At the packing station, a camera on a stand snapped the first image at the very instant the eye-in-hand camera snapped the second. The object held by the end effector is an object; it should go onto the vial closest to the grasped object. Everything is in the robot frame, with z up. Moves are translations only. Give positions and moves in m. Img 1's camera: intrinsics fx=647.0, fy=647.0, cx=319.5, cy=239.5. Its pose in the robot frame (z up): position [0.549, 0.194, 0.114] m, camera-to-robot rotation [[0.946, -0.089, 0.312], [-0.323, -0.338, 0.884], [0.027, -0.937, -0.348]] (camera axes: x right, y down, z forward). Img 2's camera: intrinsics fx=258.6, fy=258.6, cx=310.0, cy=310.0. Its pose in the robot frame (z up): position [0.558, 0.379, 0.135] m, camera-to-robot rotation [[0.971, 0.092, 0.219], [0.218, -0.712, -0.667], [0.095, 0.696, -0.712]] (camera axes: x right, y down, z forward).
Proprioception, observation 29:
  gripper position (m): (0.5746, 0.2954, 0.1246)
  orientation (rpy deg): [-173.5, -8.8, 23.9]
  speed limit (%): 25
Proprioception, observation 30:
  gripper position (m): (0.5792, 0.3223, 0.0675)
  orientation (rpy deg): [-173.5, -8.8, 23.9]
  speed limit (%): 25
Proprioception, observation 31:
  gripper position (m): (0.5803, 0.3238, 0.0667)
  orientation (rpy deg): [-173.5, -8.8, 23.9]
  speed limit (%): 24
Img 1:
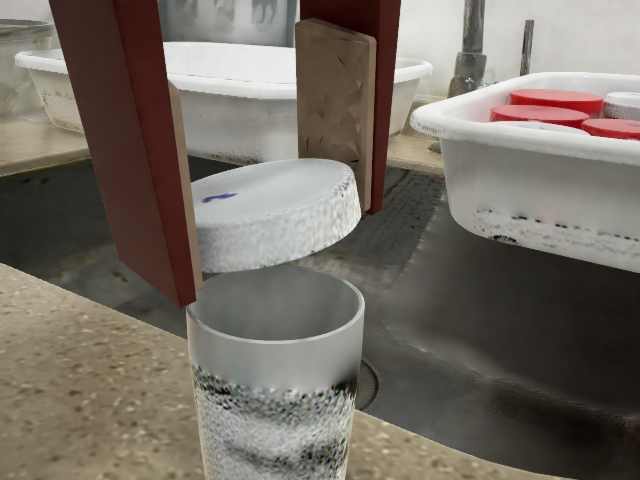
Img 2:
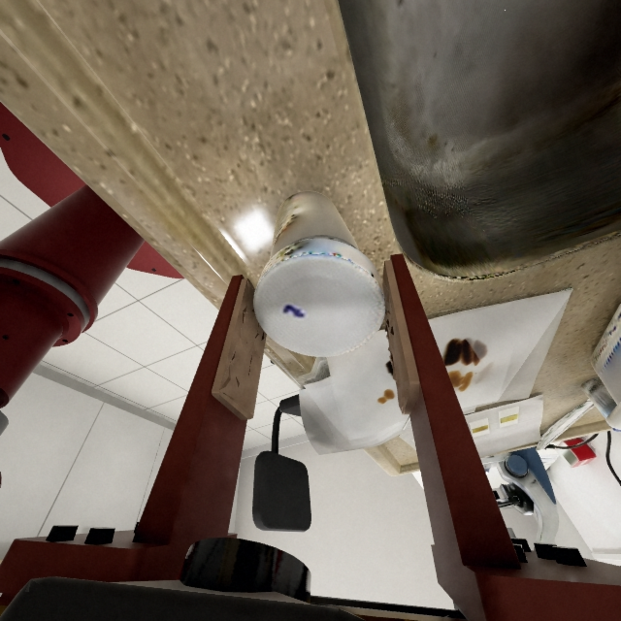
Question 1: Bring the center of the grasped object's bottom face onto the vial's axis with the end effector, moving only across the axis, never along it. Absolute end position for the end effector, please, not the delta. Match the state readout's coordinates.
(0.5822, 0.3201, 0.0667)
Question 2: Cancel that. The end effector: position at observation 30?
(0.5792, 0.3223, 0.0675)
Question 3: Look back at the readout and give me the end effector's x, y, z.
(0.5803, 0.3238, 0.0667)
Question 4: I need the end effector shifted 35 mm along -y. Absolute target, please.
(0.5803, 0.2888, 0.0667)
